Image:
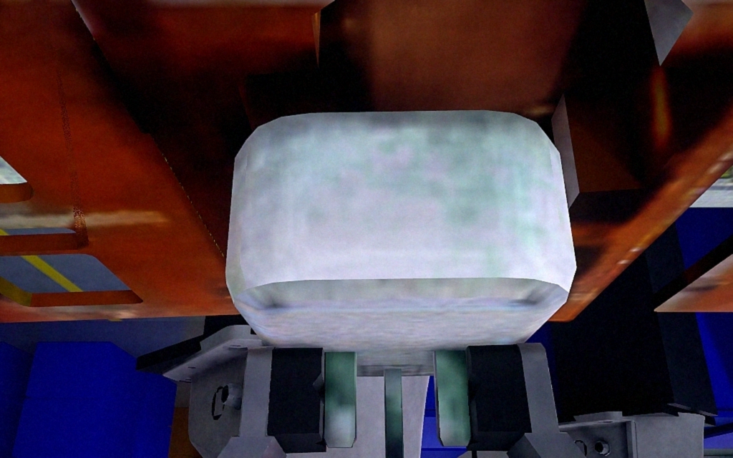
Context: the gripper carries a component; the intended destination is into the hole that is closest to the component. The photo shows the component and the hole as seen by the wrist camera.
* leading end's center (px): (391, 204)
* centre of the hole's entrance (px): (470, 141)
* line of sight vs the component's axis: 65°
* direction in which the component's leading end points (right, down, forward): [-0.01, -0.92, 0.39]
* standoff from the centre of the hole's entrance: 0.0122 m
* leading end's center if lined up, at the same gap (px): (474, 191)
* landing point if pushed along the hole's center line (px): (390, 155)

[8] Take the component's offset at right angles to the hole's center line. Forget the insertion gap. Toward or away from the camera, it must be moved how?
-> Toward the camera

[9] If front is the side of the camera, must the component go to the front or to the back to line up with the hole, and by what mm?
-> To the front, 4.0 mm.

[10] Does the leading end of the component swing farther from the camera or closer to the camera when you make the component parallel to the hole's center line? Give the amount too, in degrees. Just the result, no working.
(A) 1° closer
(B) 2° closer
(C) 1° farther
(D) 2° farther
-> D

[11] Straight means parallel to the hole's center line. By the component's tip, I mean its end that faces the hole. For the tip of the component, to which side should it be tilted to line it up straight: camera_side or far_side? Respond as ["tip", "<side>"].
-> ["tip", "far_side"]

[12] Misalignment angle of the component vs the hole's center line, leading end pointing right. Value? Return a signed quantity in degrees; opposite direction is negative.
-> 0
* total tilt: 2°
